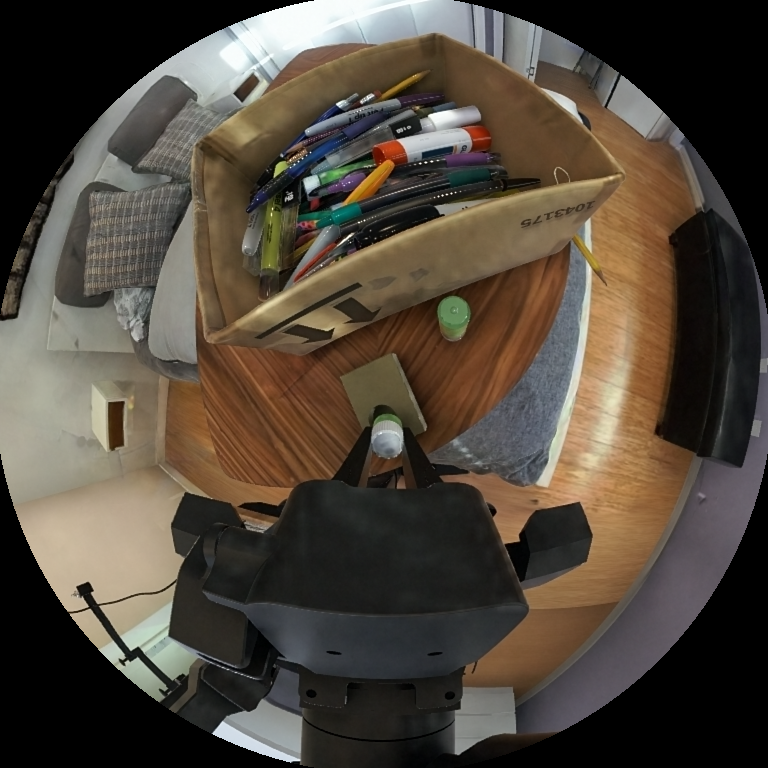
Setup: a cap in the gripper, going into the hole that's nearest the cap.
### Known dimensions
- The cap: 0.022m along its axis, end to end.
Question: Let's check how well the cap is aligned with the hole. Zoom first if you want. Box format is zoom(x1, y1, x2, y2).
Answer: zoom(320, 380, 420, 480)
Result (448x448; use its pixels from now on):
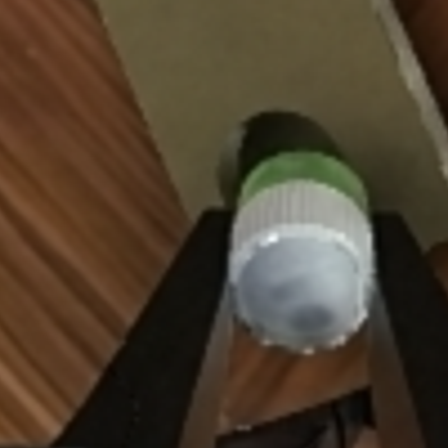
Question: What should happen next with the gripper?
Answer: Tilt the cap's rear end 10 deg left and 20 deg up in the image, pivoting on its leading end. Move the cap 6.4 mm left and 1.8 mm up in the image. Then slide it straight in.
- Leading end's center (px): (303, 208)
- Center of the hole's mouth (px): (280, 177)
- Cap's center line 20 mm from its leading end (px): (302, 290)
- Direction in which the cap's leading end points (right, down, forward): [0.02, -0.39, 0.92]
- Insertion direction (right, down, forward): [0.21, -0.04, 0.98]
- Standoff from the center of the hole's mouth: 13.9 mm
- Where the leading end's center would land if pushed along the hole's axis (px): (321, 190)
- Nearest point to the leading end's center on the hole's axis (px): (259, 194)
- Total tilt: 23 deg
